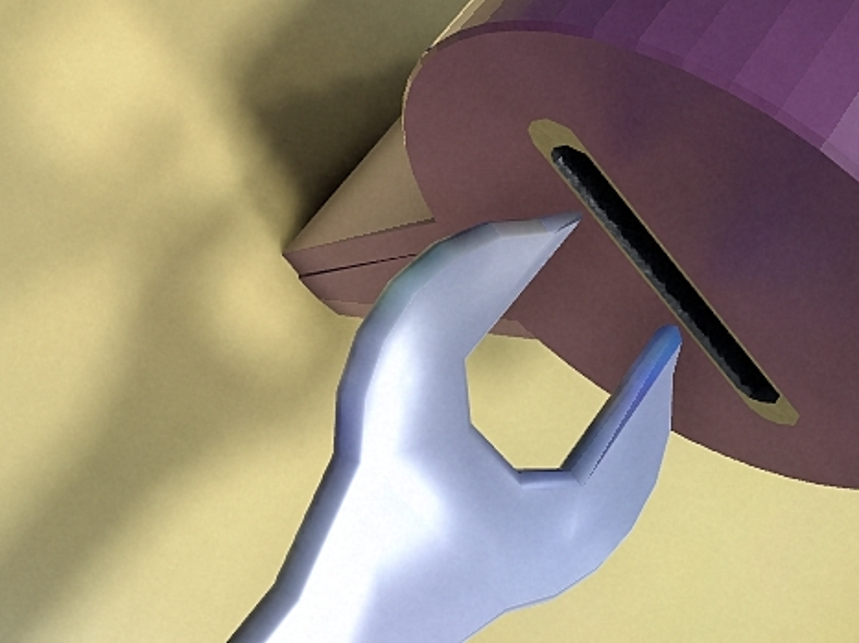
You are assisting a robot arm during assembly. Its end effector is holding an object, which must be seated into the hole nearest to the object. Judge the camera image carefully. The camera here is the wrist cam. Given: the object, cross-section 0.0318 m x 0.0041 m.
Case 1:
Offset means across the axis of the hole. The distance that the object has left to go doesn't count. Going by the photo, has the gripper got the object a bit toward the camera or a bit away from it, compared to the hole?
A bit toward the camera, 4.0 mm.

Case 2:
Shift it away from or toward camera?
Away

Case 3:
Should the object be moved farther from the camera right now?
Yes

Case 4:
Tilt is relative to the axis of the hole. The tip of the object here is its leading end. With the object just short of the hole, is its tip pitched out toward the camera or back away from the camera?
Out toward the camera

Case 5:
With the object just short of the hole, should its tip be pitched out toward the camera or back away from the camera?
Back away from the camera

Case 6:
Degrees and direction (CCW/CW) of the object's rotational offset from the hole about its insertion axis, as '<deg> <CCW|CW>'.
3 CW

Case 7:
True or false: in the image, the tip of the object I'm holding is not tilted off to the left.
True

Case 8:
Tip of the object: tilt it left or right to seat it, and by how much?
Left by 3°

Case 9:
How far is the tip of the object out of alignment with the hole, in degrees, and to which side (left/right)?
3 degrees, right

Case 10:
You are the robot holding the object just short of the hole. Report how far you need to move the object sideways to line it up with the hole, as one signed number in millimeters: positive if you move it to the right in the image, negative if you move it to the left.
+3.3 mm

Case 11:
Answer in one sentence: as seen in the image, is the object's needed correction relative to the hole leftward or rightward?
Its needed correction is rightward.
